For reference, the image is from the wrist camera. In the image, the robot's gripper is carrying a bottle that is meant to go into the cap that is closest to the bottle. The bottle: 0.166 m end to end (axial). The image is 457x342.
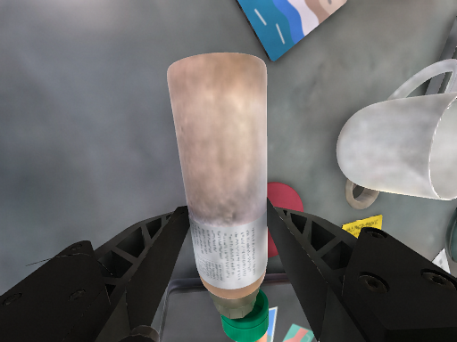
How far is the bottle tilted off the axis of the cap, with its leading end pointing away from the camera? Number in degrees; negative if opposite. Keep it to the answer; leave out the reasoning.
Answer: 14
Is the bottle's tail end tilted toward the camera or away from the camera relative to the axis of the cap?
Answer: Toward
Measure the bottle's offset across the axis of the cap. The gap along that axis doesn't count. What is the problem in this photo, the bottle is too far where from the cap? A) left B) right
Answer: A
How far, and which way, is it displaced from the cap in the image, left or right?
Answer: 7 mm left
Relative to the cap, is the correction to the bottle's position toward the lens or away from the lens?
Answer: Away from the lens
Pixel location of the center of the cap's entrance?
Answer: (243, 300)
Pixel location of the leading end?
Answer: (234, 295)
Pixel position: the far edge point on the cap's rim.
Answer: (241, 285)
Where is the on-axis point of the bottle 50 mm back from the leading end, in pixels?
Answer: (230, 245)
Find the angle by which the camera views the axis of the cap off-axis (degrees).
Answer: 51°
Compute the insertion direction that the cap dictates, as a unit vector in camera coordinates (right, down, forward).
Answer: [0.08, 1.00, 0.04]
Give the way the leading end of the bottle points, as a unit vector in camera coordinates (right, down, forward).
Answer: [0.07, 0.95, 0.29]
